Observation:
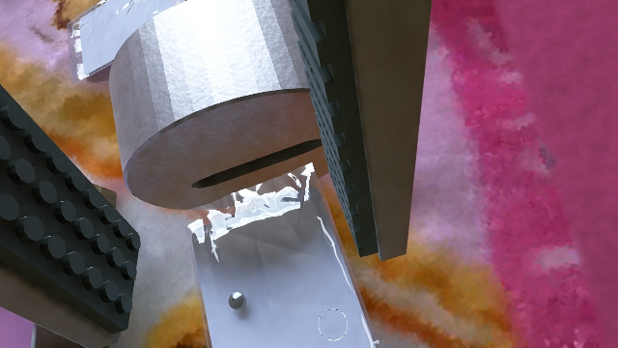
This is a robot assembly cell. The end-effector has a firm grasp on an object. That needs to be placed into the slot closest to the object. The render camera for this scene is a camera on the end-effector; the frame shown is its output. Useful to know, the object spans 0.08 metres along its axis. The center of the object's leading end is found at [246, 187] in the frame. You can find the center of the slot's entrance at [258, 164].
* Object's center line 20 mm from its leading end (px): [265, 256]
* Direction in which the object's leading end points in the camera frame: [-0.30, -0.86, 0.42]
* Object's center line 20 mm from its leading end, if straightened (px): [266, 258]
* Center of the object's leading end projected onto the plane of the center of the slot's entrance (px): [241, 169]
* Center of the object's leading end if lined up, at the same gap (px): [263, 182]

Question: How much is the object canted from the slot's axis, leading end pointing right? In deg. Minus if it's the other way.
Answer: 0.0

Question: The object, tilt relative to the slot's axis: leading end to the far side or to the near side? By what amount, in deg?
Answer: Far side, 5.9 degrees
